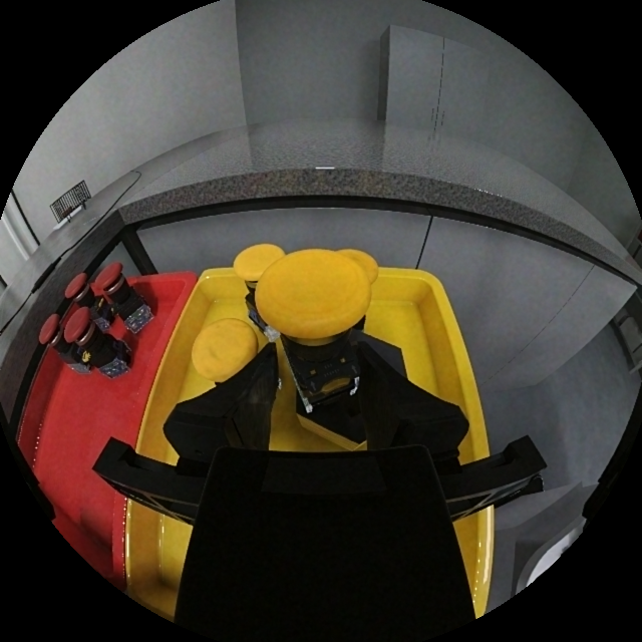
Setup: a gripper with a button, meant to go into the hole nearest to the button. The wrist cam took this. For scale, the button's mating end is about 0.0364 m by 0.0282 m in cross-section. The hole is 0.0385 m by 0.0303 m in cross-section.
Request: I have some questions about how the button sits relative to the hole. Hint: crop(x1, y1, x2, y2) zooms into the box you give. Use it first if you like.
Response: crop(180, 230, 410, 460)
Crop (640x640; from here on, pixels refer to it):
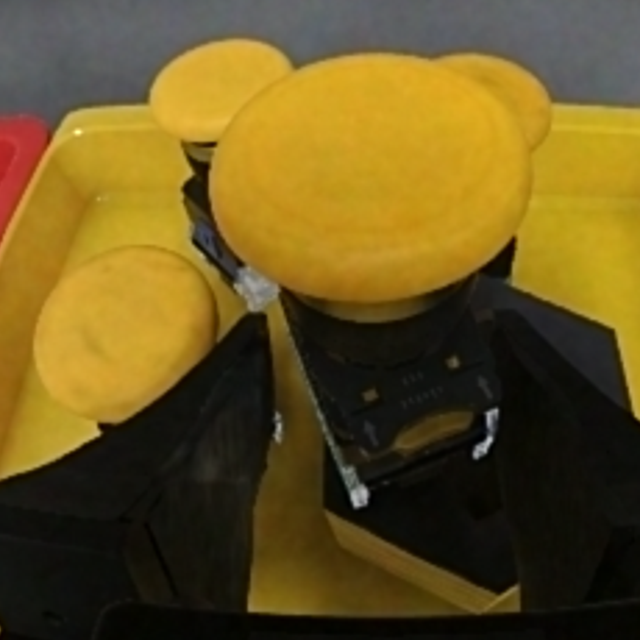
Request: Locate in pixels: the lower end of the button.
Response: (390, 415)
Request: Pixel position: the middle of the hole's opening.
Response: (483, 413)
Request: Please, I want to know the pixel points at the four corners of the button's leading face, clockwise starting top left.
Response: (301, 376), (421, 331), (486, 454), (355, 509)
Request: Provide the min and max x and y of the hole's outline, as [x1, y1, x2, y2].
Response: [375, 316, 593, 525]
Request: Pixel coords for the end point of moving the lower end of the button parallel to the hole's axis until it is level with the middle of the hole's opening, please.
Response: (391, 422)
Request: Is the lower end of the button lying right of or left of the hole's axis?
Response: left
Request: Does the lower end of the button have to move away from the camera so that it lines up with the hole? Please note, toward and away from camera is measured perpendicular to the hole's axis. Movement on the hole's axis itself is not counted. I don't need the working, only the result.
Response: yes
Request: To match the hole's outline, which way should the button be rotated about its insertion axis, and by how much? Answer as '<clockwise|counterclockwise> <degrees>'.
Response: counterclockwise 9
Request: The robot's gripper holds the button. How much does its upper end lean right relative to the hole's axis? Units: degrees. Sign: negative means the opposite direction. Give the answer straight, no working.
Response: -1
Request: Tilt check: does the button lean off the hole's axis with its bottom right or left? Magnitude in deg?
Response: right, 1°
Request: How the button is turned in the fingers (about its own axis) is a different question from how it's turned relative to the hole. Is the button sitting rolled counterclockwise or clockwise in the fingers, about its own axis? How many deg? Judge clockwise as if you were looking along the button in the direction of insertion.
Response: counterclockwise, 22°
